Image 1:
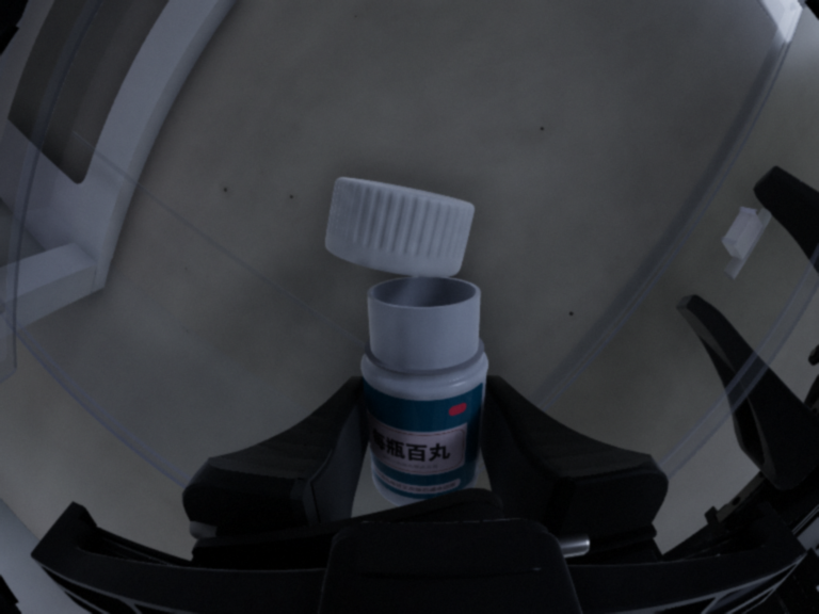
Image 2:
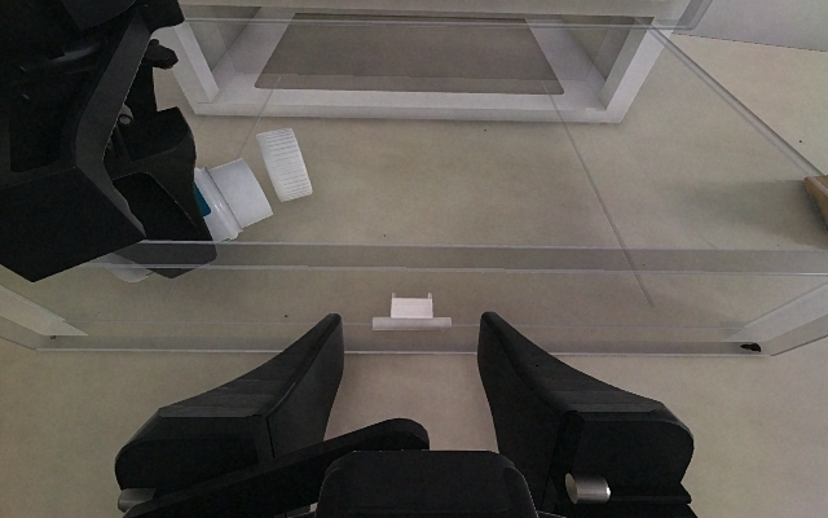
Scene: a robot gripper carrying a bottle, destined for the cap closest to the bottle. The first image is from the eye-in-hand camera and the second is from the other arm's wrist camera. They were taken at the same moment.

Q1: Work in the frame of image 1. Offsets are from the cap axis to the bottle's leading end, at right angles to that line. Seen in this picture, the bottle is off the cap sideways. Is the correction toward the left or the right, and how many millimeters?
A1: Toward the left, 10.1 mm
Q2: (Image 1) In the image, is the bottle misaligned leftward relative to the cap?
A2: No
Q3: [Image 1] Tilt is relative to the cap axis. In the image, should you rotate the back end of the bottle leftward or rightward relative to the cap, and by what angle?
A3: Leftward, 13°
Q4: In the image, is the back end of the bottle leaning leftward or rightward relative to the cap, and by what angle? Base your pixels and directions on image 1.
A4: Rightward, 13°
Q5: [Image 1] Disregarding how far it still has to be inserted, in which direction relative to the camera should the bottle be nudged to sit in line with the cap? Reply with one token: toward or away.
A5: toward
